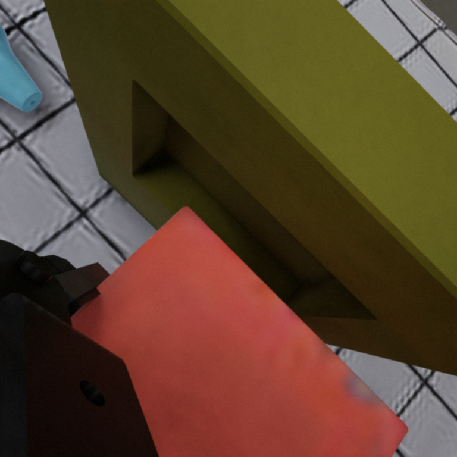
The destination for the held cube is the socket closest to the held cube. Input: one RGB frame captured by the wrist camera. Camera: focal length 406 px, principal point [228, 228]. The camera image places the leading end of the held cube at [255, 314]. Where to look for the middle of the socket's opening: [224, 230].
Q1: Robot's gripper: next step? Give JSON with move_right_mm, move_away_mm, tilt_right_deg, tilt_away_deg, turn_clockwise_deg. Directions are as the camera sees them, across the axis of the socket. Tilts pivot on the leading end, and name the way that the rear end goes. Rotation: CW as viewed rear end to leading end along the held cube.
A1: {"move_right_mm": -23.0, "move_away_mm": -7.6, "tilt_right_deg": 1, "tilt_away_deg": 2, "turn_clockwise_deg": -1}
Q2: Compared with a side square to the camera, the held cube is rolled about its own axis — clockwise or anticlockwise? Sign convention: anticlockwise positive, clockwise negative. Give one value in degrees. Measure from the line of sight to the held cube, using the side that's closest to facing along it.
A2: -14
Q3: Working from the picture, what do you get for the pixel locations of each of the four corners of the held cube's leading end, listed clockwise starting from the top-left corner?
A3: [185, 197], [419, 436], [293, 378], [159, 243]
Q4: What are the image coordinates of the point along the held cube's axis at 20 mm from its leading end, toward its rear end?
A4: [208, 367]
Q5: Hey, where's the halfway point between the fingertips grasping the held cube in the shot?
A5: [187, 408]
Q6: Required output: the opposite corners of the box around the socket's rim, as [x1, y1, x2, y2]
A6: [127, 72, 386, 327]
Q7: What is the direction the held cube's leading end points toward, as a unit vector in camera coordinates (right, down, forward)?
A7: [0.67, -0.68, 0.29]
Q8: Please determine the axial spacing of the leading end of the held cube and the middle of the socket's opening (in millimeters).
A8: 10.5 mm
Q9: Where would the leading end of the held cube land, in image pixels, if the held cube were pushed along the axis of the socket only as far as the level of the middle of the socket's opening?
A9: [278, 288]
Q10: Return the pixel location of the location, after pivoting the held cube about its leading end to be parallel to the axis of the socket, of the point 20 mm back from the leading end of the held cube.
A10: [209, 368]
